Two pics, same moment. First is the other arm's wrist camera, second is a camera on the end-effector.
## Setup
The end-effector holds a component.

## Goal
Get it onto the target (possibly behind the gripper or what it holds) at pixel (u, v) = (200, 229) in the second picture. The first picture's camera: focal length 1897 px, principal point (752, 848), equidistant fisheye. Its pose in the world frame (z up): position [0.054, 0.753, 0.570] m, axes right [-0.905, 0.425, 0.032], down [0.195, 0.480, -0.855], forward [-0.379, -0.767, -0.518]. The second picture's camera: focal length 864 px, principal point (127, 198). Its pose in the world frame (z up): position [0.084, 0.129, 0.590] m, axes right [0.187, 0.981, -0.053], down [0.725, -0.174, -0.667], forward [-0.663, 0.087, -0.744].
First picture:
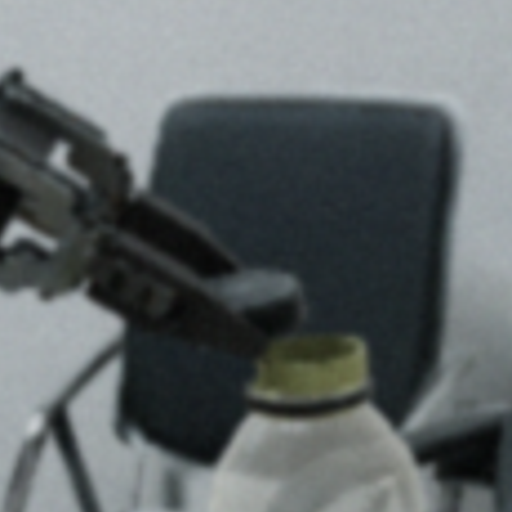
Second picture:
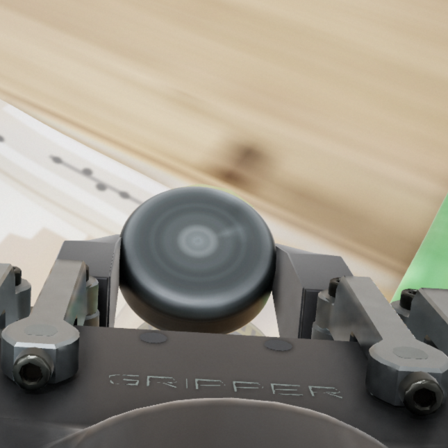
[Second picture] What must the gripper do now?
Tilt the component's back end 3 degrees to the left and 3 degrees further from the camera, pivoting on its leading end. Move the component 0.002 m to the right and 0.022 m further from the camera. Then guide it straight on.
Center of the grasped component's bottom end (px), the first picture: (242, 327)
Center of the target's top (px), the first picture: (311, 350)
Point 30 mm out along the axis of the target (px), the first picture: (306, 260)
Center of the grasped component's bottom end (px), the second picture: (194, 271)
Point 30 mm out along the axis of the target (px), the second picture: (201, 155)
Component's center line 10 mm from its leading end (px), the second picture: (197, 248)
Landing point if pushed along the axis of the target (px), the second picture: (194, 291)
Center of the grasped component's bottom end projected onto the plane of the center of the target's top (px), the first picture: (244, 353)
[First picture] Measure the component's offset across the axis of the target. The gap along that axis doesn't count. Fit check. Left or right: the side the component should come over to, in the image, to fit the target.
Right
